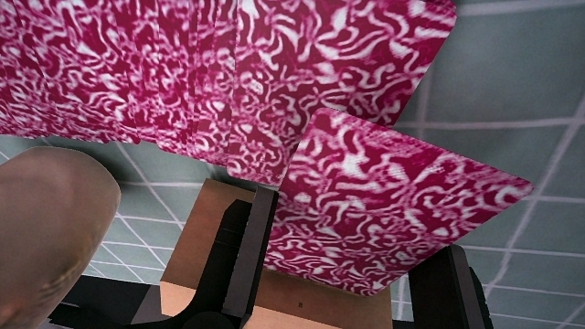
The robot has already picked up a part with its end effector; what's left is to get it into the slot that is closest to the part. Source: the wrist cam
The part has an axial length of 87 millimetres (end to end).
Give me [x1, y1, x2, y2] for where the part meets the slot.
[150, 9, 470, 329]
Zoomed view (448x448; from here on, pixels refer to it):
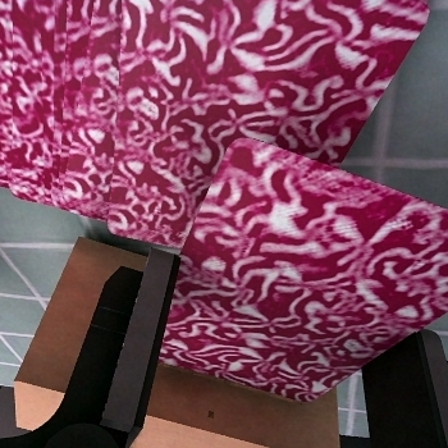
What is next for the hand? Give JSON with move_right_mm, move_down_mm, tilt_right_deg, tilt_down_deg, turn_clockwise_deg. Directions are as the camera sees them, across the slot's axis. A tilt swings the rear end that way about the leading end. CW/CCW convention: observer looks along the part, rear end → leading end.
{"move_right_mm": -1.4, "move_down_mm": -1.6, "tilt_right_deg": 0, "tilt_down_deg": 0, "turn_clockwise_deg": 0}
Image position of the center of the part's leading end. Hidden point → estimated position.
(223, 379)
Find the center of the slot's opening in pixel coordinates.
(216, 377)
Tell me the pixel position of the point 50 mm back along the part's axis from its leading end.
(296, 299)
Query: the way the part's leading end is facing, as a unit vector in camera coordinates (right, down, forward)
[-0.29, 0.62, 0.73]
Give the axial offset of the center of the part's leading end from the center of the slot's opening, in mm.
2.8 mm
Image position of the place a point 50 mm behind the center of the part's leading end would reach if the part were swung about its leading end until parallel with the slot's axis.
(297, 301)
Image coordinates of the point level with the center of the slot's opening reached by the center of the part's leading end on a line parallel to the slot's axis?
(220, 382)
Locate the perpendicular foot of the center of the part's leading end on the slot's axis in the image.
(219, 373)
